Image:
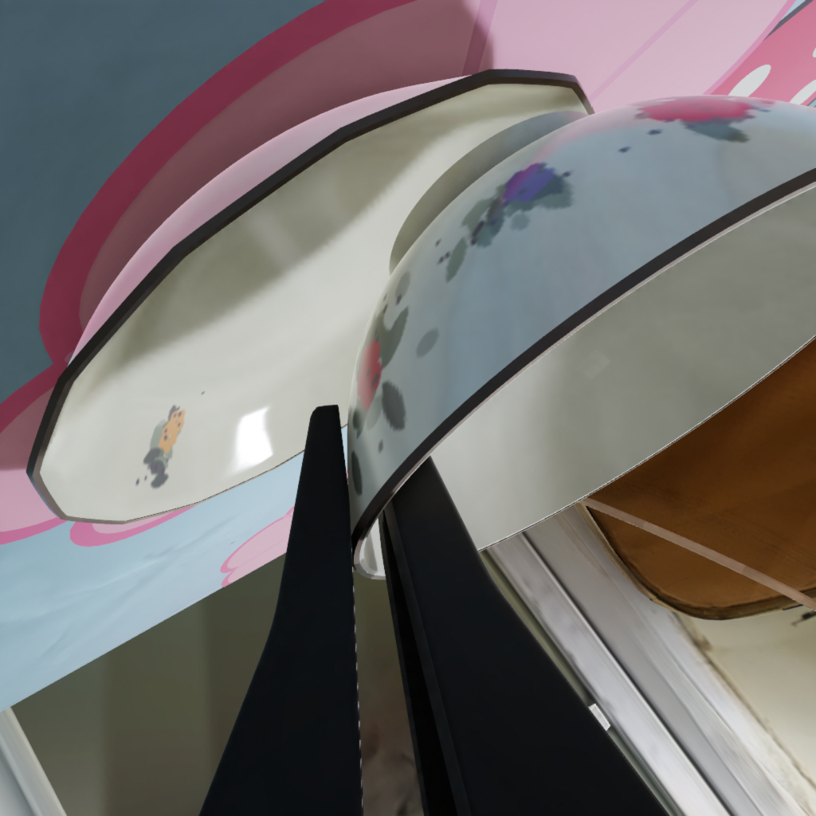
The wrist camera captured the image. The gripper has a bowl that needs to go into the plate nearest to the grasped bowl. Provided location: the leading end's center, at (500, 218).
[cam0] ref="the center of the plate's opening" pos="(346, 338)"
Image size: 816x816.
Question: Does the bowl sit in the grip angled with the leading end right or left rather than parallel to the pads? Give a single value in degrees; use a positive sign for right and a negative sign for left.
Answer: -21.4
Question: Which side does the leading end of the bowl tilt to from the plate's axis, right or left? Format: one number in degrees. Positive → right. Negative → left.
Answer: +4.2
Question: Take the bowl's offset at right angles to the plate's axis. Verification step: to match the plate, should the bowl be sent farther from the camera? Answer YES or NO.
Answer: YES
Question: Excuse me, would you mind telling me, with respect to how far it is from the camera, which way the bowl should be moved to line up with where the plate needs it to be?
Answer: Farther from the camera
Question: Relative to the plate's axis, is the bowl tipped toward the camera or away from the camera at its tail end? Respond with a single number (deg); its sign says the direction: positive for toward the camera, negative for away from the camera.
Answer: +9.9
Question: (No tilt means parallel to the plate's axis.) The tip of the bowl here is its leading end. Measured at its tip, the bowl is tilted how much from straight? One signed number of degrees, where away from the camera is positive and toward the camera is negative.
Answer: +9.9°
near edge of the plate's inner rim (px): (202, 248)
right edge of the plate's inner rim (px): (590, 140)
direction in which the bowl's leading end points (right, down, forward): [-0.49, -0.80, 0.36]
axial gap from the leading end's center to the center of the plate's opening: 6.3 mm
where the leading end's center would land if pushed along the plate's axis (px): (476, 189)
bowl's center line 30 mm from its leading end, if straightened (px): (624, 366)
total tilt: 10.7 degrees
